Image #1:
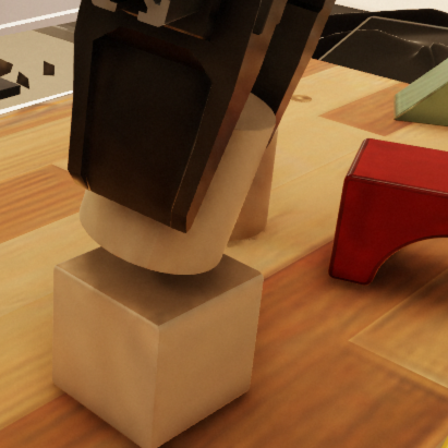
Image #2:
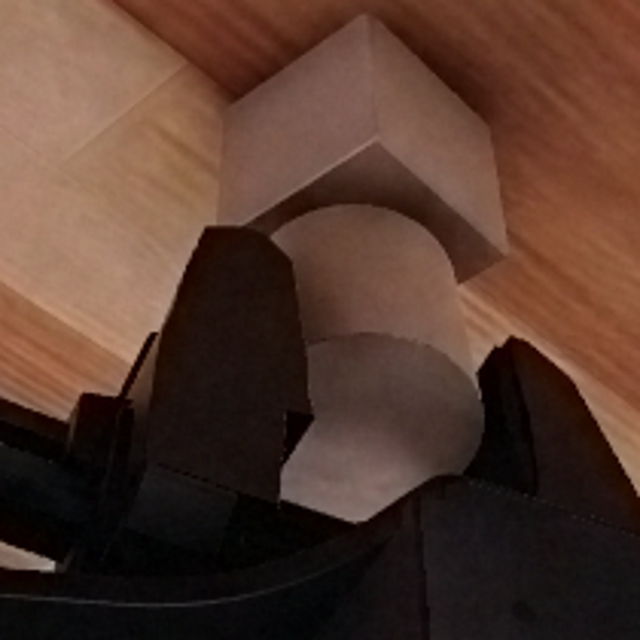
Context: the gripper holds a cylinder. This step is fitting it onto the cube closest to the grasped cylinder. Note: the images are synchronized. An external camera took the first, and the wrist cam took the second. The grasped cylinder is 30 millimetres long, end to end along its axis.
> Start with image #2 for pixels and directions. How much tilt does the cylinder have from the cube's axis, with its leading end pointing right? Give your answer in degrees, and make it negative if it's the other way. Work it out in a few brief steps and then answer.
Leading end at [349, 295]
20 mm back along its center line: [358, 383]
If it were straight, that would be at [352, 411]
The difference has a component of 6.3 px right
At about 8.02 px/mm, that's 6.3 / 8.02 = 0.8 mm
Its tail end leans asin(0.8 / 20) = 2° that way, so its leading end points left
So: -2
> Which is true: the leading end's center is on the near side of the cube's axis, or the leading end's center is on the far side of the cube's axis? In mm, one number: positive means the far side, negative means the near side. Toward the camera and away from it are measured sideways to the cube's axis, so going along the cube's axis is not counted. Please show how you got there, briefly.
Image #2: leading end at [349, 295], cube at [363, 251]
Image #1: leading end at [150, 233], cube at [158, 267]
Let g be the gap along the axis, d the offset away from image #2's camera, and s the offset to the right in image #2
s ≈ -2.1 mm
In image #2 it looks 5.9 mm out along the axis: 0.72 g + 0.7 d + 0.01 s = 5.9
In image #1 it looks -2.1 mm across the axis (right is positive): -0.99 d + 0.16 s = -2.1
Solving: g = 6.5 mm, d = 1.8 mm
So: +1.8
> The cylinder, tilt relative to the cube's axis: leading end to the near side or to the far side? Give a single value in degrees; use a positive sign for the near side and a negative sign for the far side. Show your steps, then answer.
If it were straight, the cylinder would be seen about 48° from end-on
It's seen about 33° from end-on
Its tail end leans 48 - 33 = 15° to the near side, so its leading end points to the far side
So: -15
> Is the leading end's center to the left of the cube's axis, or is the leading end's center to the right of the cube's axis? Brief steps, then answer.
Leading end at [349, 295], cube at [363, 251]
Gap along the axis ≈ 6.5 mm
Pushed straight on, it lands at [348, 261]
Its miss has a component of 15.2 px left
Scale that way ≈ 7.2 px/mm
Offset = 15.2 / 7.2 = 2.1 mm
So: Left
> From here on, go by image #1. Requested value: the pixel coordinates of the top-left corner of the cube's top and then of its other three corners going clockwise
[50, 263], [158, 219], [266, 272], [158, 327]
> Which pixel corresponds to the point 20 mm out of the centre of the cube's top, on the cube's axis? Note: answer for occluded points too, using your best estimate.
[164, 173]
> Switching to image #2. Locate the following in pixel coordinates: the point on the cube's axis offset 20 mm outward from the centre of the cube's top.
[367, 362]
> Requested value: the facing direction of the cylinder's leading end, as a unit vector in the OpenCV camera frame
[0.03, -0.39, 0.92]
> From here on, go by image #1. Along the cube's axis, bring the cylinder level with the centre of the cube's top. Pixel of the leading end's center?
[148, 262]
